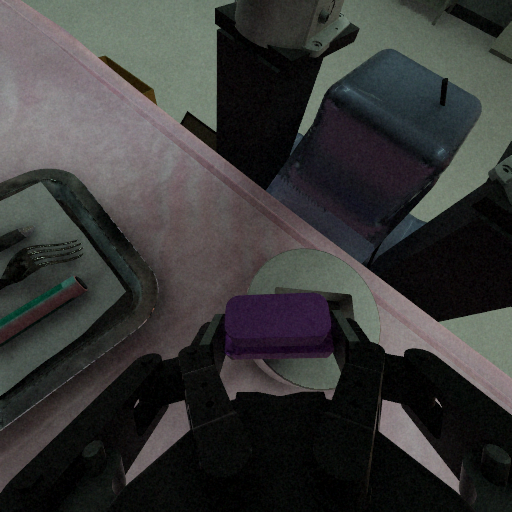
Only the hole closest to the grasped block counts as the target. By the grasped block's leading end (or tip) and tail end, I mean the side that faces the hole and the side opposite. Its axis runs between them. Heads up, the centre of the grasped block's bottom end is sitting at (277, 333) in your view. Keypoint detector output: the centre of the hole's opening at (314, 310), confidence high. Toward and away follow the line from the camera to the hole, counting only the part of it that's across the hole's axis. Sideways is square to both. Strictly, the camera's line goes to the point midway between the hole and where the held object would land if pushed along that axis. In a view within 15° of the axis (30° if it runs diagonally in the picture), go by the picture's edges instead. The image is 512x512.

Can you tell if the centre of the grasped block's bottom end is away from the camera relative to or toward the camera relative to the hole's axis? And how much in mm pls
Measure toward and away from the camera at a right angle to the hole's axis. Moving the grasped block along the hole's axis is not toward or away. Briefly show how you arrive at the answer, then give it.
Leading end at (277, 333), hole at (314, 310)
Gap along the axis ≈ 16.3 mm
Pushed straight in, it lands at (272, 336)
Its miss has a component of 49.5 px toward the camera
Scale that way ≈ 1.25 px/mm
Offset = 49.5 / 1.25 = 39.6 mm
Answer: toward, 39.6 mm
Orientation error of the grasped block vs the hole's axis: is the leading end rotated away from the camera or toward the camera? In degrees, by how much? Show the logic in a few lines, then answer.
Leading end at (277, 333)
30 mm back along its center line: (276, 319)
If it were straight, that would be at (289, 326)
The difference has a component of 7.4 px toward the camera
At about 1.71 px/mm, that's 7.4 / 1.71 = 4.3 mm
Its tail end leans asin(4.3 / 30) = 8° that way, so its leading end points away from the camera
Answer: away, 8°
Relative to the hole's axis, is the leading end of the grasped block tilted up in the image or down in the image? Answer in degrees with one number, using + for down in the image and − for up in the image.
13
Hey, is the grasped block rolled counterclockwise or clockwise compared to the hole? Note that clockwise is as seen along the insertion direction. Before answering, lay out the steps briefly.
Across its leading end, its midline runs from (230, 334) to (325, 332)
Matched to the hole, that would run from (230, 332) to (326, 335)
So it's rolled about 3° counterclockwise
Answer: counterclockwise
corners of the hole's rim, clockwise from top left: (274, 286), (351, 294), (356, 336), (273, 329)
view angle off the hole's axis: 25°
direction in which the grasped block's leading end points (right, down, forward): [0.09, 0.53, 0.84]
